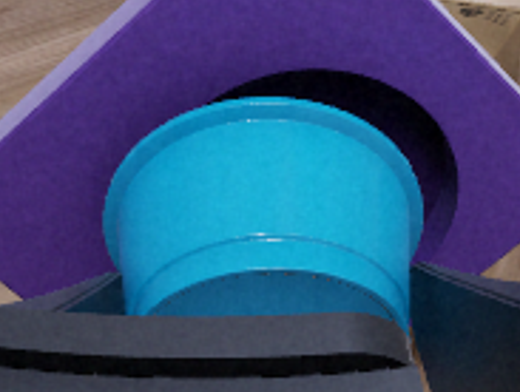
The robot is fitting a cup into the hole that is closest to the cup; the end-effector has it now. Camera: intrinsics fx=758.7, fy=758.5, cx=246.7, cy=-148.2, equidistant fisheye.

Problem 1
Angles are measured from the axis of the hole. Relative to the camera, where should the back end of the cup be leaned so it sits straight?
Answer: Toward the camera
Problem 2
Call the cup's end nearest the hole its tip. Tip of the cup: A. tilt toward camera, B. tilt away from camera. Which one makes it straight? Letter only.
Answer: B
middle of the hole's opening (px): (308, 207)
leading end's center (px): (263, 228)
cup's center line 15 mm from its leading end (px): (265, 271)
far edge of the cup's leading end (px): (274, 330)
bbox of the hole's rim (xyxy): [154, 69, 458, 318]
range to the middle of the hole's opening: 19.4 cm
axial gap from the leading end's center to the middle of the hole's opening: 8.8 mm
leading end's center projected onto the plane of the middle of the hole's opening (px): (263, 209)
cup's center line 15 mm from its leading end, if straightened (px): (264, 266)
